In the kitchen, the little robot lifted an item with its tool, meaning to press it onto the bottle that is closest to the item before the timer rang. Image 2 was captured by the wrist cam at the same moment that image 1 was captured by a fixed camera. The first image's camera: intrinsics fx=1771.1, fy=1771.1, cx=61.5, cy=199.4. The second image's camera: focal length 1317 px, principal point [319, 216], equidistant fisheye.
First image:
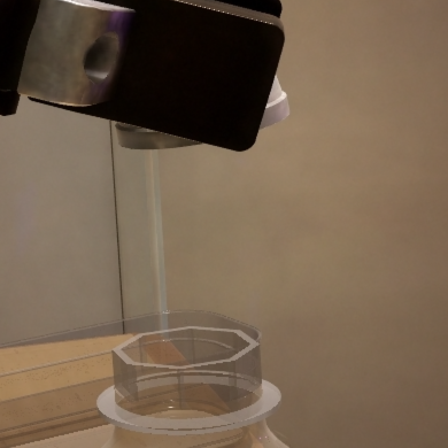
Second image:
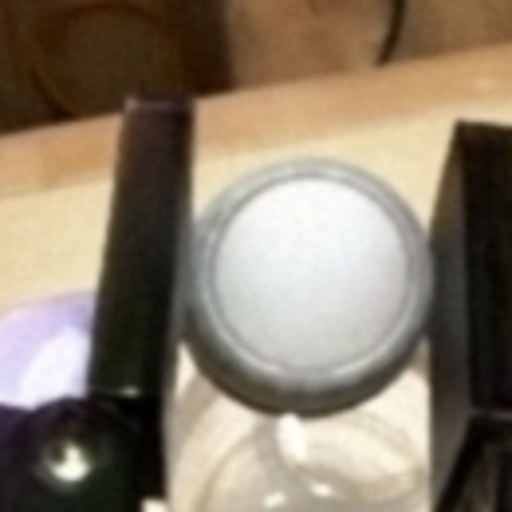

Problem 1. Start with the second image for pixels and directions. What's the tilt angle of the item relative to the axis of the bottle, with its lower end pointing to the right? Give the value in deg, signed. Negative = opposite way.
-1

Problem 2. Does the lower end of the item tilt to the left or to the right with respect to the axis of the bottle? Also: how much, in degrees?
left, 1 degree

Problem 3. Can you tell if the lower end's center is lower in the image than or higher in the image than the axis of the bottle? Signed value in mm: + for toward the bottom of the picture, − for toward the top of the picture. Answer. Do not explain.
-5

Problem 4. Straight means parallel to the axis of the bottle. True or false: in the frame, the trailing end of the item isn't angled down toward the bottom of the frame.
False

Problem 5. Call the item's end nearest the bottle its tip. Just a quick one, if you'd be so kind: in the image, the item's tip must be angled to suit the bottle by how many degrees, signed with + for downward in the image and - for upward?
+8°

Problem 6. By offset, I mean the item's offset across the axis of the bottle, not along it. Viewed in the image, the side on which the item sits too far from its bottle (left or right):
Left

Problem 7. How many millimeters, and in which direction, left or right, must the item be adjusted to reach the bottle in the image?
10 mm, right

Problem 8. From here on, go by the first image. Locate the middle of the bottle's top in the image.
[185, 346]

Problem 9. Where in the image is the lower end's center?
[203, 128]

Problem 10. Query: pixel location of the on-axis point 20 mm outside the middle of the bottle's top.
[178, 231]

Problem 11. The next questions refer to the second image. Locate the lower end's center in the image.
[304, 290]

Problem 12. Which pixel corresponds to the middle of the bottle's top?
[367, 405]

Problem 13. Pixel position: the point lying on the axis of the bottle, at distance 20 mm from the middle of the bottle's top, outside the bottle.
[380, 370]

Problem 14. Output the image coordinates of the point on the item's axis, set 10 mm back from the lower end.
[310, 275]

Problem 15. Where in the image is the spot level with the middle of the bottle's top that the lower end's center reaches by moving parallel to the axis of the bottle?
[295, 367]

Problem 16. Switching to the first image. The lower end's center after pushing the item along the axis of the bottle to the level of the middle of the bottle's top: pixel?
[214, 328]
